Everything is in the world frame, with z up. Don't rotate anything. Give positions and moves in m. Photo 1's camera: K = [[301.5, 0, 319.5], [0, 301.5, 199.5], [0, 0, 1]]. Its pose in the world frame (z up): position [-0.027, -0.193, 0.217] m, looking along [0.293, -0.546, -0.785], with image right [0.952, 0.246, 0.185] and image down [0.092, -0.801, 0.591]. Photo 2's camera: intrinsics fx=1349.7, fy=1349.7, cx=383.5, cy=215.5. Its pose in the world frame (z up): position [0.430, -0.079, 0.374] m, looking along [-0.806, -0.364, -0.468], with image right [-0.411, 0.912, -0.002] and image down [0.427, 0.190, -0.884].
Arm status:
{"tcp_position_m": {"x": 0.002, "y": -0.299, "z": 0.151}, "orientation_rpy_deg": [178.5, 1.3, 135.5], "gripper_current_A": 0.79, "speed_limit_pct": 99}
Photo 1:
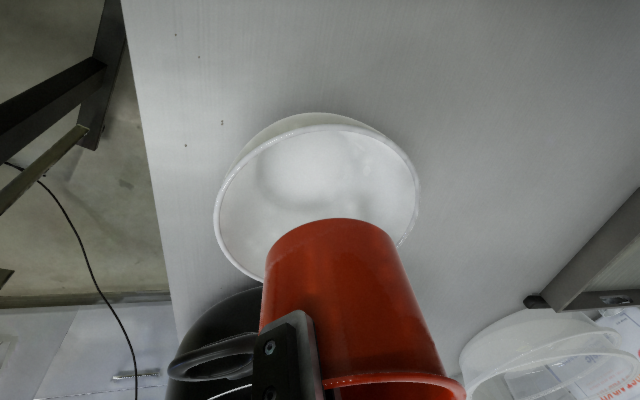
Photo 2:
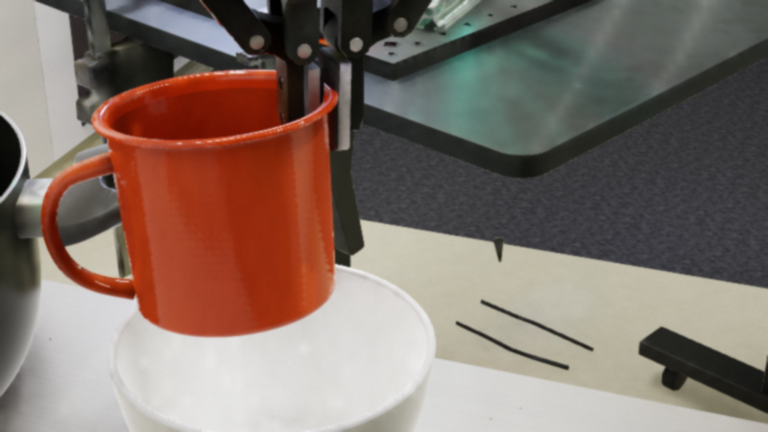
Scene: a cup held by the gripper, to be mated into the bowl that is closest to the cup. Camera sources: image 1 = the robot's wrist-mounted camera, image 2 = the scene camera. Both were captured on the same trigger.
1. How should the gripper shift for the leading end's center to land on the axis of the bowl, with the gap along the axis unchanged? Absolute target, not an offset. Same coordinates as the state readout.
{"x": -0.003, "y": -0.286, "z": 0.151}
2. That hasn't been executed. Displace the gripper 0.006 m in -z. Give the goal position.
{"x": 0.002, "y": -0.299, "z": 0.145}
